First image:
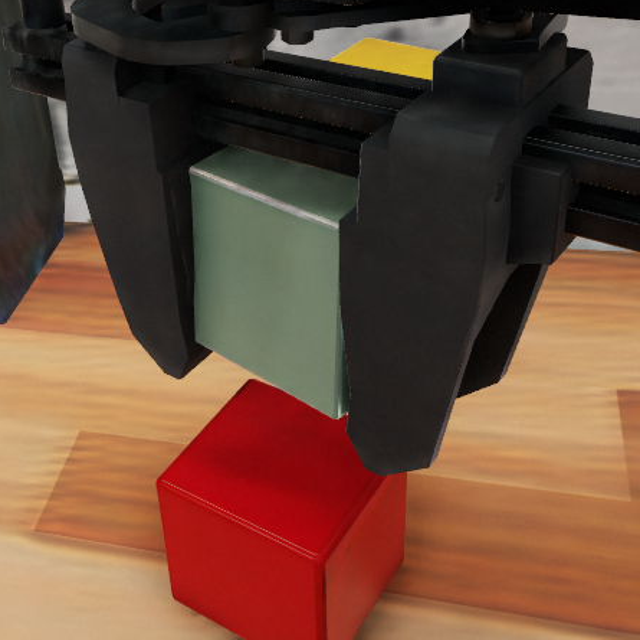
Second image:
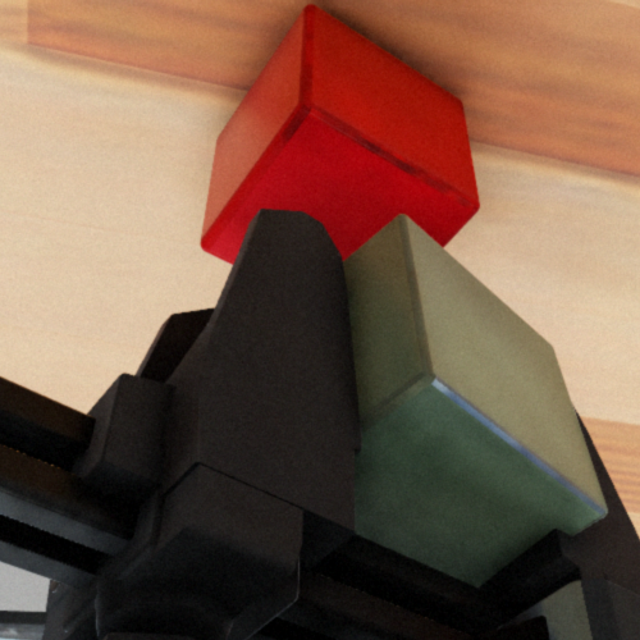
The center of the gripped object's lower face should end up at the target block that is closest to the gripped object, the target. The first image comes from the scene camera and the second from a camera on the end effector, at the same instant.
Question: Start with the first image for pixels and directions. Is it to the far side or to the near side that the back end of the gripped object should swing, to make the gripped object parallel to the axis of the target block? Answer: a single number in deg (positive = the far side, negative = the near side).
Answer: -5

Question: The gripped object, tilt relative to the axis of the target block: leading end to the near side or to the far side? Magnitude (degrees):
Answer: near side, 5°

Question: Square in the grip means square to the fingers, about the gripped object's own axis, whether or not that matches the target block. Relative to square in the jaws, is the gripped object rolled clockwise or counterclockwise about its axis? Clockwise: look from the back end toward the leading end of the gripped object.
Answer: clockwise

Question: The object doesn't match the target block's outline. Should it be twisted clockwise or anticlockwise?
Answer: anticlockwise

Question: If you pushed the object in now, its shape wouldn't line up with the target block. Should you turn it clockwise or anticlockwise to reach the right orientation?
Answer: Turn it anticlockwise.

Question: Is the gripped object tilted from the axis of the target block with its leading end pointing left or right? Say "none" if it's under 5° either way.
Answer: none
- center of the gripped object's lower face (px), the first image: [323, 334]
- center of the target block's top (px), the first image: [281, 457]
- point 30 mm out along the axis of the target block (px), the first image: [272, 306]
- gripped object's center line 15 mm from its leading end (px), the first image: [324, 244]
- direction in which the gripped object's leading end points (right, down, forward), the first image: [0.09, 0.89, 0.45]
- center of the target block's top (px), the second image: [338, 230]
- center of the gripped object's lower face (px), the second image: [394, 350]
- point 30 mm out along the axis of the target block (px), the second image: [337, 382]
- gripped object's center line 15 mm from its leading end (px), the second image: [405, 433]
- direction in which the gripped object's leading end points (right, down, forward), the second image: [-0.09, -0.65, 0.76]
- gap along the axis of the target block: 24.4 mm
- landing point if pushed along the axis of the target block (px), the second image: [388, 230]
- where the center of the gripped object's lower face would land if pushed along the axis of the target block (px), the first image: [326, 455]
